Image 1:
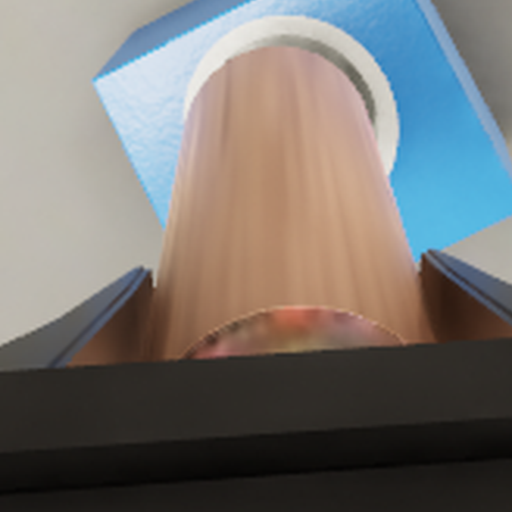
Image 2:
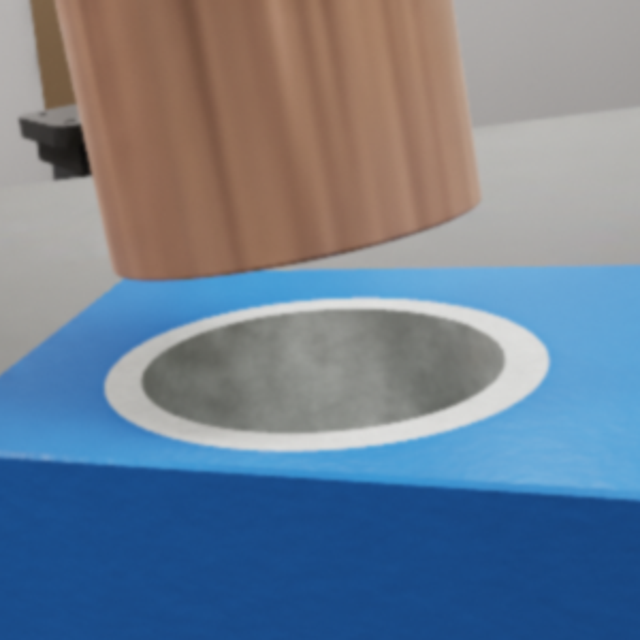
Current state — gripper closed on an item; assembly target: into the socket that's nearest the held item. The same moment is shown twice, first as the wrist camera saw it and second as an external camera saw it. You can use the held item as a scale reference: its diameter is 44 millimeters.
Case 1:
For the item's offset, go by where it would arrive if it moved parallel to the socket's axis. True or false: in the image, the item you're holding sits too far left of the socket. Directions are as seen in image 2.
True

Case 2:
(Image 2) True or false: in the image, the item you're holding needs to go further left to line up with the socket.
False

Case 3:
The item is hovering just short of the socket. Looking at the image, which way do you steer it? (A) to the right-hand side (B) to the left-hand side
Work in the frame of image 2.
A

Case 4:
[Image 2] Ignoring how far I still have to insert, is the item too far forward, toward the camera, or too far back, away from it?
It's too far forward.

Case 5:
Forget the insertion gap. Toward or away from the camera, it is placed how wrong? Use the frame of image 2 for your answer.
Too much toward the camera

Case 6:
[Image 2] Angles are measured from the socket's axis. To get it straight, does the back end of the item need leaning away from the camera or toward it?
Toward the camera

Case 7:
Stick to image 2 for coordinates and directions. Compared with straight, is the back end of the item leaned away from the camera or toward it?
Away from the camera

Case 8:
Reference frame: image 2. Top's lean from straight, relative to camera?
6° away from the camera.

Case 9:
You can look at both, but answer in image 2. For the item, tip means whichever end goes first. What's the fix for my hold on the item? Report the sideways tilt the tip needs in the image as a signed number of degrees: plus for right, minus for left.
-6°
